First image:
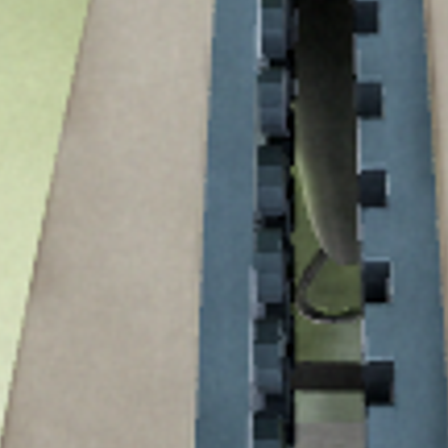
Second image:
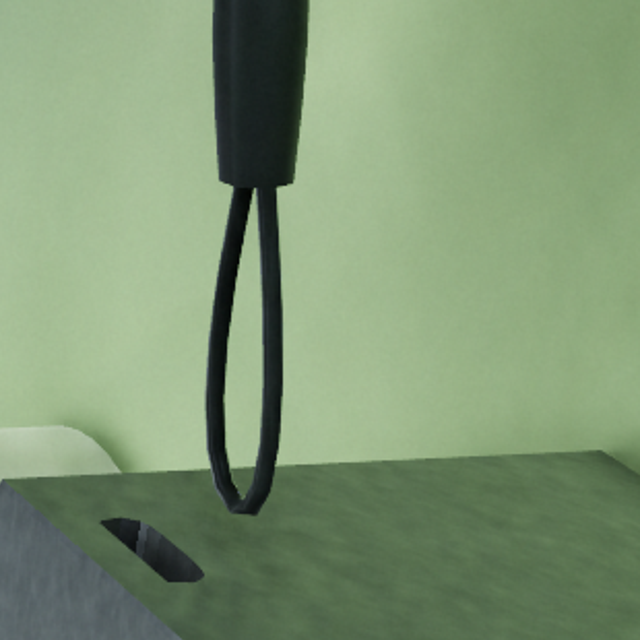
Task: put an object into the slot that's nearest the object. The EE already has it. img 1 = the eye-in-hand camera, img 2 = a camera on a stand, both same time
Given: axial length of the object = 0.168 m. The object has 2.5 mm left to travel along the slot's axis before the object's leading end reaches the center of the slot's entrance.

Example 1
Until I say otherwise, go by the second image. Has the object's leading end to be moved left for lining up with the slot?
yes
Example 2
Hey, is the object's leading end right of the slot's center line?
yes
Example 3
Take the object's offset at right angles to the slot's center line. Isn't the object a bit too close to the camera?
No
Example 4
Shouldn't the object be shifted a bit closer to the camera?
Yes
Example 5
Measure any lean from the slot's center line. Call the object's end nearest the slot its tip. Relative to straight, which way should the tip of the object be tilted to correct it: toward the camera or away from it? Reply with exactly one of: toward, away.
toward
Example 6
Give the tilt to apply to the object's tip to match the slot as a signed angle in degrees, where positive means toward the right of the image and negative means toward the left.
-6°
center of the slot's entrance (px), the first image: (329, 376)
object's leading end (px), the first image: (333, 319)
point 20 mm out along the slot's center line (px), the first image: (337, 298)
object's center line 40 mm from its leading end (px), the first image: (347, 163)
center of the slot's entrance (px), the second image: (155, 549)
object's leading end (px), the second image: (237, 515)
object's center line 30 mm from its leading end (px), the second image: (269, 106)
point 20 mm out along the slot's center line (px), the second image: (202, 281)
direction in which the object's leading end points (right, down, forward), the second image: [-0.02, 0.89, 0.46]
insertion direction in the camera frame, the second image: [-0.13, 0.89, 0.43]
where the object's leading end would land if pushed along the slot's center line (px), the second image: (231, 547)
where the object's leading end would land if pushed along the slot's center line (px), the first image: (332, 328)
